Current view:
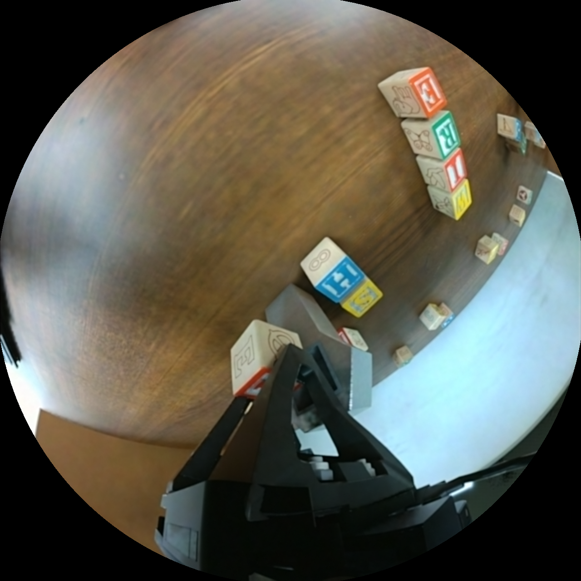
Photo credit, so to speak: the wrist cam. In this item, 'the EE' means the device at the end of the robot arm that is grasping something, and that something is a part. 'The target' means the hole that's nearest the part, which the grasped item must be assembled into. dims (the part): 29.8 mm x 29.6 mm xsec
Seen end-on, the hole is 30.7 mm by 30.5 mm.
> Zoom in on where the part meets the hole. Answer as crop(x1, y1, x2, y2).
crop(230, 290, 370, 430)
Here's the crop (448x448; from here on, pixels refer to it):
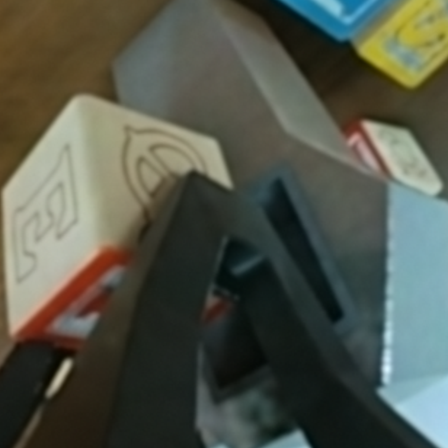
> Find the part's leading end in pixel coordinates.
(190, 251)
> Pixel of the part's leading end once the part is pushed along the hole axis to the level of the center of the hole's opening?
(235, 259)
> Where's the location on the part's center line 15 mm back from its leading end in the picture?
(120, 235)
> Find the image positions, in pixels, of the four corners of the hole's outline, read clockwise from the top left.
(174, 257), (280, 175), (345, 316), (219, 390)
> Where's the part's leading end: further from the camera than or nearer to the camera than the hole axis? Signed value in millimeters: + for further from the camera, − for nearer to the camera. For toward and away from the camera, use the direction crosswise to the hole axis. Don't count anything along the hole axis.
4.8
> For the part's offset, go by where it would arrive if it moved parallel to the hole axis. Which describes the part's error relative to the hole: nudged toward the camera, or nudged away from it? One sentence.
It's nudged away from the camera.
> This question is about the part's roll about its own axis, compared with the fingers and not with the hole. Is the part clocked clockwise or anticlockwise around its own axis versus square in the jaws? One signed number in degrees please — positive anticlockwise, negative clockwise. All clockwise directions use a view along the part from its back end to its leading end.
1.0
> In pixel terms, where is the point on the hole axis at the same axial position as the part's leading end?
(205, 279)
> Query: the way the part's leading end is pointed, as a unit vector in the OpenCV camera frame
[0.78, 0.38, 0.50]
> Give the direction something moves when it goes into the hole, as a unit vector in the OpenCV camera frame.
[0.69, 0.40, 0.60]
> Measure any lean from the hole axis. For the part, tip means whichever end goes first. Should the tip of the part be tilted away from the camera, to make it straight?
Yes
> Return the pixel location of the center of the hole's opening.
(250, 285)
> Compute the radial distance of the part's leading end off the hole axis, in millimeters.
6.6
